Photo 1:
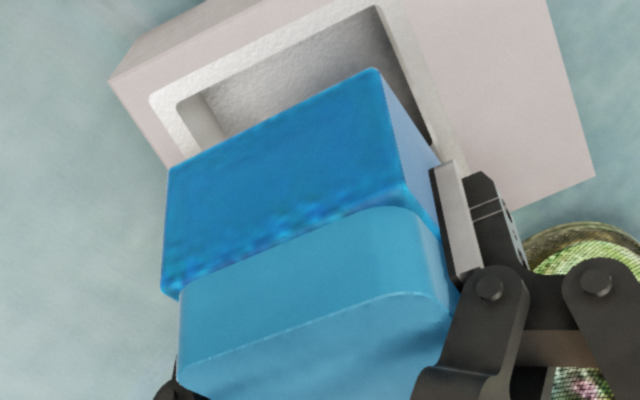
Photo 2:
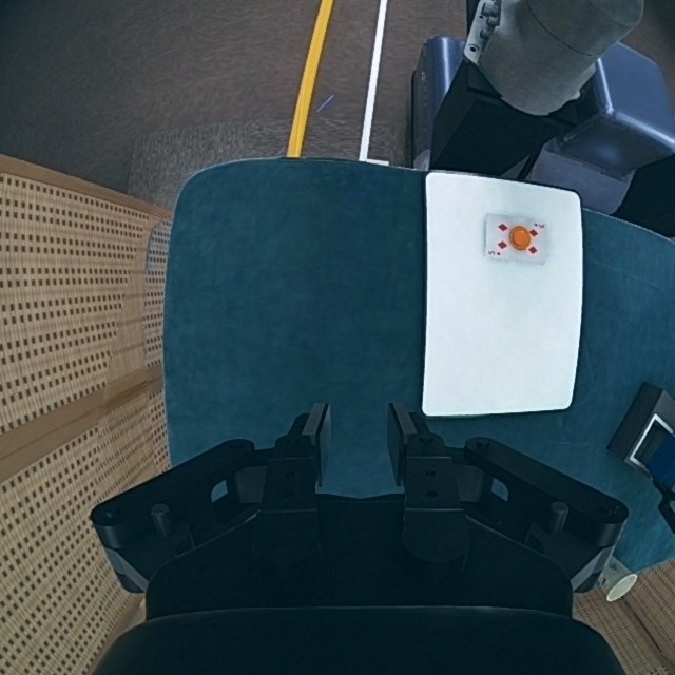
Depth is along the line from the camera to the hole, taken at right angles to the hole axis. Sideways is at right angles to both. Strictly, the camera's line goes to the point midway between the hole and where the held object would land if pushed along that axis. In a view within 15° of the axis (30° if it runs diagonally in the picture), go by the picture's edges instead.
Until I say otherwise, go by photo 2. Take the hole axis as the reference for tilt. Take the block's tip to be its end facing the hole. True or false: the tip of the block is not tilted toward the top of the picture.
False
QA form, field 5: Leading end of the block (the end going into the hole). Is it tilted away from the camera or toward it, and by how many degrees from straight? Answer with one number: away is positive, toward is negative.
-21°
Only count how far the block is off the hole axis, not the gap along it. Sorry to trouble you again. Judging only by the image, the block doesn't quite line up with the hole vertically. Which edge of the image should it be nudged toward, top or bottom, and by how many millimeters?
Top, 1.2 mm
